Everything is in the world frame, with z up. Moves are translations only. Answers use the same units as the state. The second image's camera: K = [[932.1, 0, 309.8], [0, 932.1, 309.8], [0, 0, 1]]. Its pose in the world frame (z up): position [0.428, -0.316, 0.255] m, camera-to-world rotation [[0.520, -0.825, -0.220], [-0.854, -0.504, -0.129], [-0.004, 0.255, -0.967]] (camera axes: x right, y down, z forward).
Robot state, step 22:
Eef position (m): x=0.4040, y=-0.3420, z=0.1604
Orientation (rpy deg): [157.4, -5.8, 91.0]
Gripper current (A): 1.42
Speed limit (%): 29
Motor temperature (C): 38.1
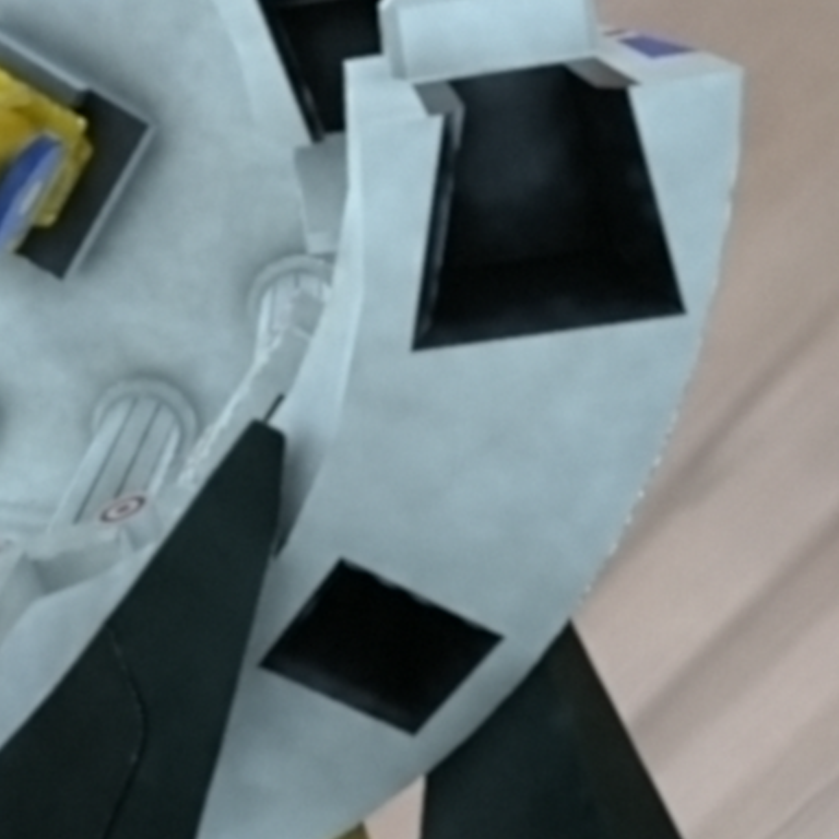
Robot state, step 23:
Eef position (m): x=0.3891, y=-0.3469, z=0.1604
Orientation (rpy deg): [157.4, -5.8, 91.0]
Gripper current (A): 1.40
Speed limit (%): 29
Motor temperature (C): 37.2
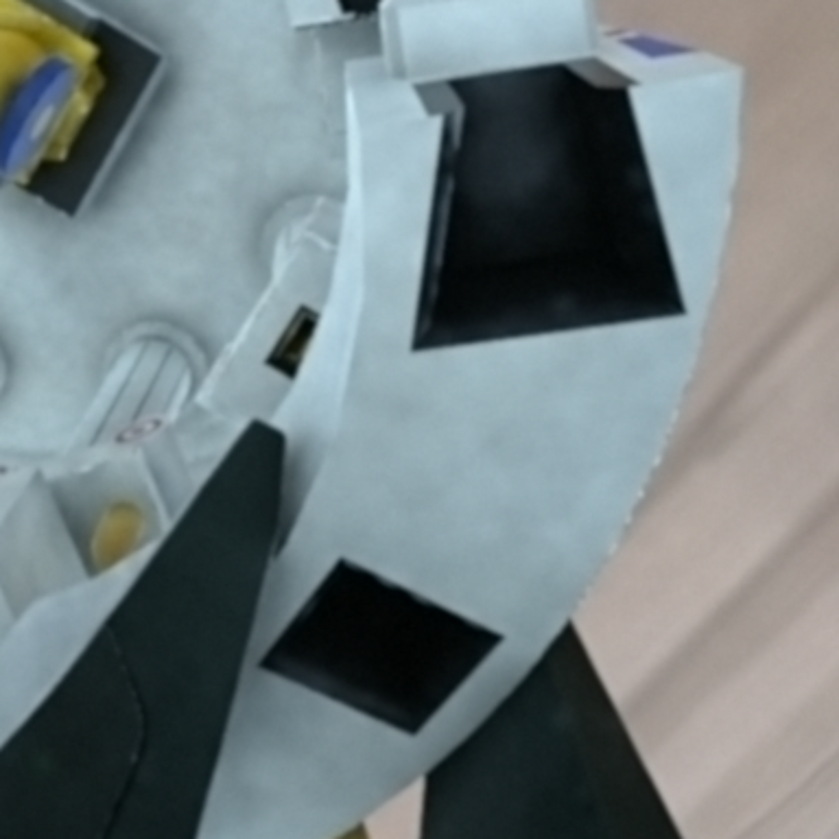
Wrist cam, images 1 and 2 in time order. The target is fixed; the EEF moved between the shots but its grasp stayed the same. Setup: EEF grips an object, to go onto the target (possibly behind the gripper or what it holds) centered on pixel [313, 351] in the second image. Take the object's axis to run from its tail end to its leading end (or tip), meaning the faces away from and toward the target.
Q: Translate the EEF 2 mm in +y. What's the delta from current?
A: x=0.0000, y=0.0020, z=0.0000
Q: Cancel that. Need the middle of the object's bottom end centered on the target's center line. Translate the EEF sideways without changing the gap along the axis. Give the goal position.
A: x=0.3873, y=-0.3479, z=0.1604
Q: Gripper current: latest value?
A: 1.40 A
